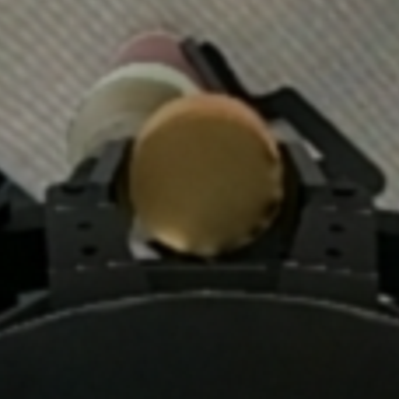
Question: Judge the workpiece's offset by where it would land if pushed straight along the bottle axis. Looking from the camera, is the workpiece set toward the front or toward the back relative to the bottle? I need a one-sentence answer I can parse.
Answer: It is set toward the front.
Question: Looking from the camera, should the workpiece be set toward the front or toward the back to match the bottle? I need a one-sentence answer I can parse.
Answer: It should be set toward the back.
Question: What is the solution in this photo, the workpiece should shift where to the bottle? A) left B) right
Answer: A
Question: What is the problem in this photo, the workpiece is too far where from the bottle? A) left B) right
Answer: B
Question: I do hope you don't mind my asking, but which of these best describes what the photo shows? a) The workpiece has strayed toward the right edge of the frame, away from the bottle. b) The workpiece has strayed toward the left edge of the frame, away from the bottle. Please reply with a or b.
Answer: a
